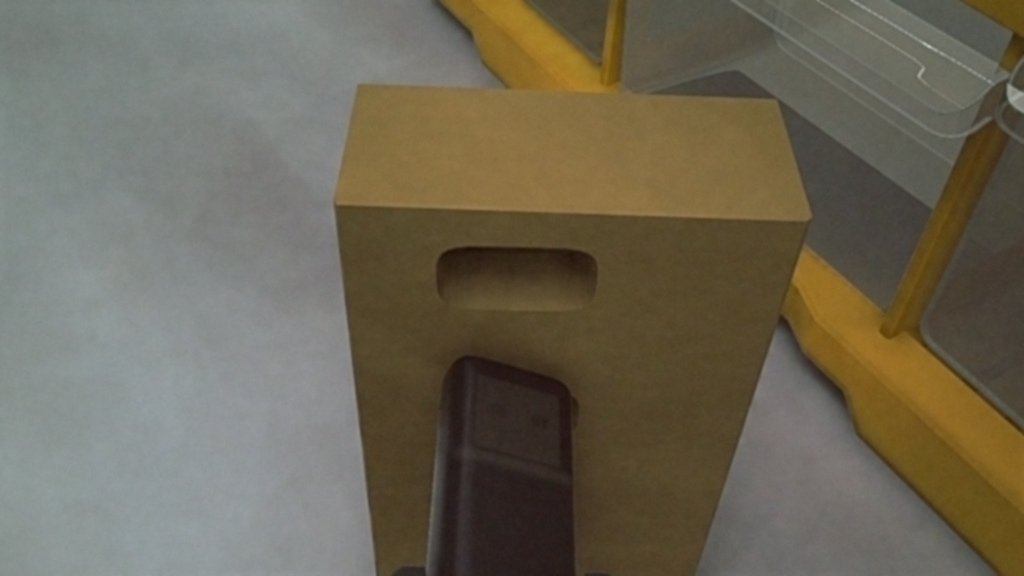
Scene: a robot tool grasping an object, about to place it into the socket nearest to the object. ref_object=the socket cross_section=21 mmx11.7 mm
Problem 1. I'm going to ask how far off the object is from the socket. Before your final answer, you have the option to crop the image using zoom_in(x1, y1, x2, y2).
zoom_in(180, 106, 650, 576)
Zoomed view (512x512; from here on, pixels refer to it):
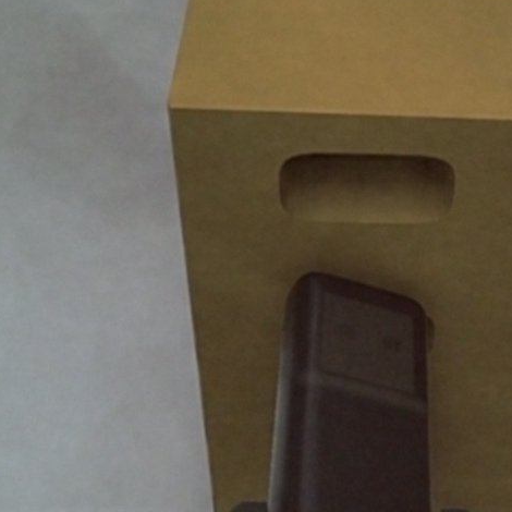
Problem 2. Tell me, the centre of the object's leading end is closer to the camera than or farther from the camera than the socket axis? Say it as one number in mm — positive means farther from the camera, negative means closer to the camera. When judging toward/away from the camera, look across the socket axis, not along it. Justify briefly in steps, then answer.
Leading end at [356, 300], socket at [358, 336]
Gap along the axis ≈ 1.3 mm
Pushed straight in, it lands at [356, 292]
Its miss has a component of 43.7 px closer to the camera
Scale that way ≈ 4.68 px/mm
Offset = 43.7 / 4.68 = 9.3 mm
=> -9.3
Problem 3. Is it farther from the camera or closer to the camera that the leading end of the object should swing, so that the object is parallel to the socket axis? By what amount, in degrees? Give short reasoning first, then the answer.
If it were straight, the object would be seen about 50° from end-on
It's seen about 51° from end-on
Its rear end leans 51 - 50 = 1° farther from the camera, so its leading end points closer to the camera
=> Farther, 1 deg
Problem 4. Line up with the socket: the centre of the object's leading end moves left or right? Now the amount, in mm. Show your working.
Leading end at [356, 300], socket at [358, 336]
Gap along the axis ≈ 1.3 mm
Pushed straight in, it lands at [356, 292]
Its miss has a component of 2.9 px left
Scale that way ≈ 7.42 px/mm
Offset = 2.9 / 7.42 = 0.4 mm
=> Right, 0.4 mm
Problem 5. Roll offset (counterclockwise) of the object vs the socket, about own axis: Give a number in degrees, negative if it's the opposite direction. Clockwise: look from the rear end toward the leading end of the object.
-22
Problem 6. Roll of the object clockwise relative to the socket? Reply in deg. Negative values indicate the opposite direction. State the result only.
22
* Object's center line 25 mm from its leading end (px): [351, 469]
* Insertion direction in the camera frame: [0.01, -0.71, 0.71]
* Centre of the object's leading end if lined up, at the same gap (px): [358, 343]
